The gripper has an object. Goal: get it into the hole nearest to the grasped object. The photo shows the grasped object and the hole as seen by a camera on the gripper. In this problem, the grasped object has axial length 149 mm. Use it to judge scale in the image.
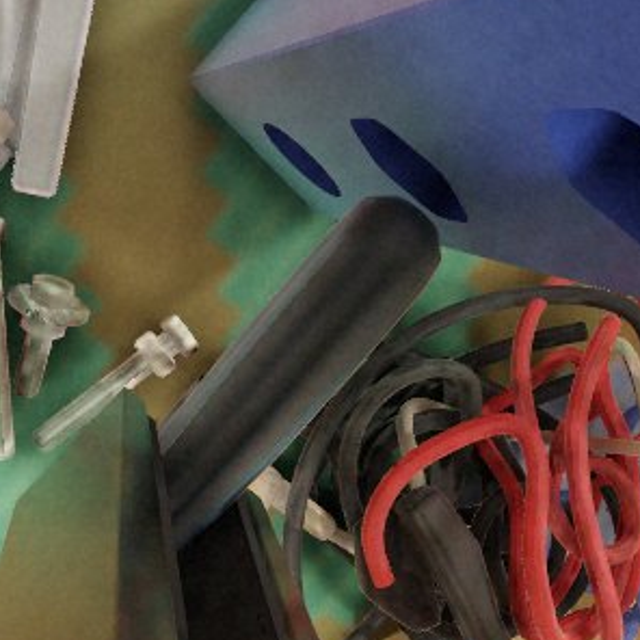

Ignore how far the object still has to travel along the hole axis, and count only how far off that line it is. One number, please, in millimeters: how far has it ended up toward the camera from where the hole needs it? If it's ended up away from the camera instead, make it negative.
+4.0 mm

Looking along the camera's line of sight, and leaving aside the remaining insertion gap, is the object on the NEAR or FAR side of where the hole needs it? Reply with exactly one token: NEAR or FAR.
NEAR

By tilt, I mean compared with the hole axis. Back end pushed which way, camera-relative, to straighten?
Away from the camera.

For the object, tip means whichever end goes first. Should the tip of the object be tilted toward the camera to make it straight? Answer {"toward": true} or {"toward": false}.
{"toward": true}

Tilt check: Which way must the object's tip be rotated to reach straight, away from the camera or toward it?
The tip must be rotated 2° toward the camera.

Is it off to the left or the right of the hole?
right

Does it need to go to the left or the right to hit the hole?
left

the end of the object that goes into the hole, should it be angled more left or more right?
right
